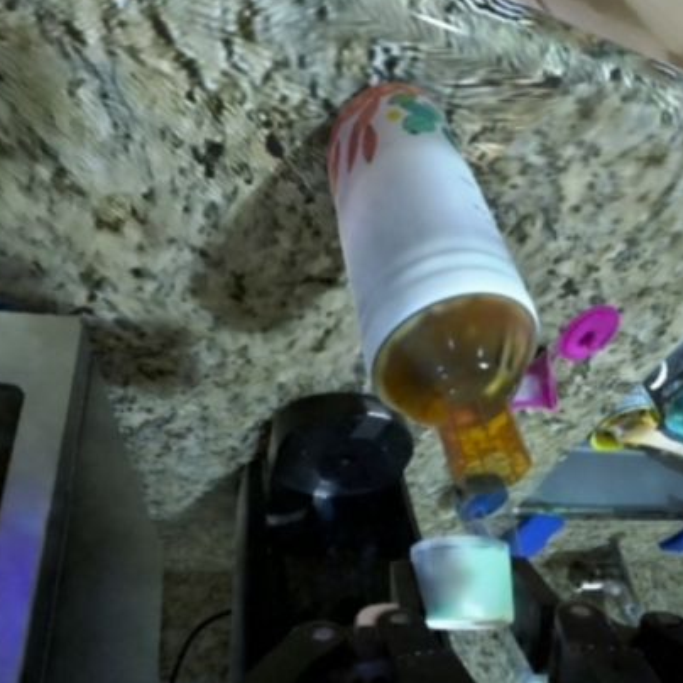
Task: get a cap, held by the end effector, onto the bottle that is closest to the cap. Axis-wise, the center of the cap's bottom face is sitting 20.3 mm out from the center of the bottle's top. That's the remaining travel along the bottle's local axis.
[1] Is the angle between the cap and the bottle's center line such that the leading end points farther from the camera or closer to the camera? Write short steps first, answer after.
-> Leading end at (459, 548)
20 mm back along its center line: (461, 609)
If it were straight, that would be at (474, 606)
The difference has a component of 1.9 px farther from the camera
At about 0.93 px/mm, that's 1.9 / 0.93 = 2.0 mm
Its tail end leans asin(2.0 / 20) = 6° that way, so its leading end points closer to the camera
Answer: Closer
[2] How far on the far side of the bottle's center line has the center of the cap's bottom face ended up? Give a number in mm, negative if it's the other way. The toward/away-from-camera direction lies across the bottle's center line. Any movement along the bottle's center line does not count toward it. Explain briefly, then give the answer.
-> Leading end at (459, 548), bottle at (492, 473)
Gap along the axis ≈ 20.3 mm
Pushed straight on, it lands at (445, 496)
Its miss has a component of 8.6 px farther from the camera
Scale that way ≈ 1.44 px/mm
Offset = 8.6 / 1.44 = 6.0 mm
Answer: 6.0
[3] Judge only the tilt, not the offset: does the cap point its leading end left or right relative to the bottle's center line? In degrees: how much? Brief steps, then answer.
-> Leading end at (459, 548)
20 mm back along its center line: (461, 609)
If it were straight, that would be at (474, 606)
The difference has a component of 14.1 px left
At about 3.2 px/mm, that's 14.1 / 3.2 = 4.4 mm
Its tail end leans asin(4.4 / 20) = 13° that way, so its leading end points right
Answer: 13° right
